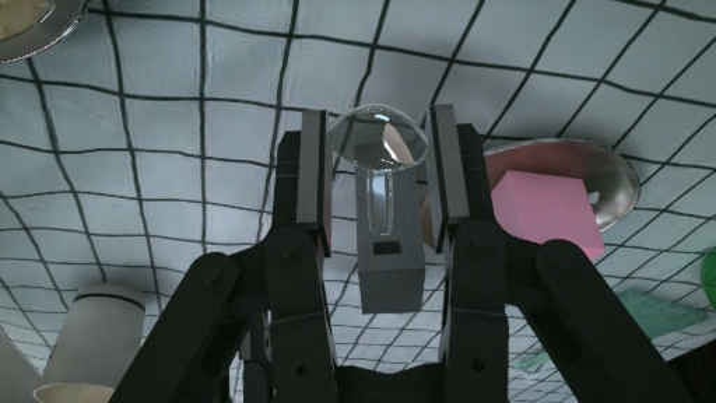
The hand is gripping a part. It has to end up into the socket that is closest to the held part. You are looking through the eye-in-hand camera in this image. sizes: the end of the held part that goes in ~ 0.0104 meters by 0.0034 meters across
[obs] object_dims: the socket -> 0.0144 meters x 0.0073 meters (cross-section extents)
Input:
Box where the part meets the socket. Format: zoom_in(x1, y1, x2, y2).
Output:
zoom_in(290, 170, 430, 310)
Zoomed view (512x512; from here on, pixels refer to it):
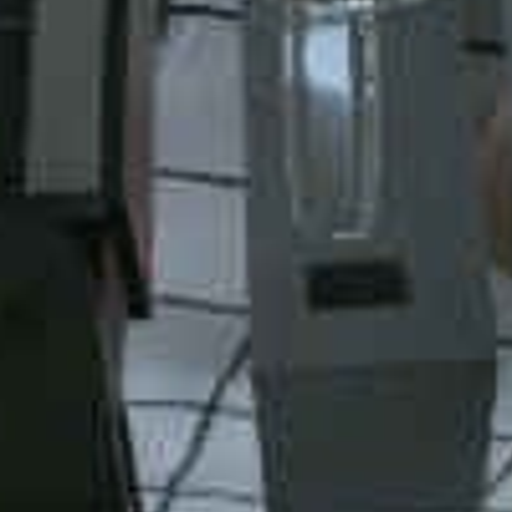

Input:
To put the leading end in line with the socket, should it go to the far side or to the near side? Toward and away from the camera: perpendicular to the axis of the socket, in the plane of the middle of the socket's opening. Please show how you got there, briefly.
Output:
Leading end at [334, 226], socket at [356, 284]
Gap along the axis ≈ 5.5 mm
Pushed straight in, it lands at [335, 247]
Its miss has a component of 37.1 px to the far side
Scale that way ≈ 6.43 px/mm
Offset = 37.1 / 6.43 = 5.8 mm
Answer: near side

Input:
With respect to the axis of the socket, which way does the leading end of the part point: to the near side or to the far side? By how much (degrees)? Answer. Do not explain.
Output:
far side, 15 degrees

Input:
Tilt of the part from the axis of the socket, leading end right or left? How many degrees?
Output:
0 degrees

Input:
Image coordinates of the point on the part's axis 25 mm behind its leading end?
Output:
[334, 171]

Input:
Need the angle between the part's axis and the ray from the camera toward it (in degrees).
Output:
16 degrees

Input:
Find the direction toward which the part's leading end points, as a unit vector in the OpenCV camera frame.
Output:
[0.04, 0.32, 0.95]
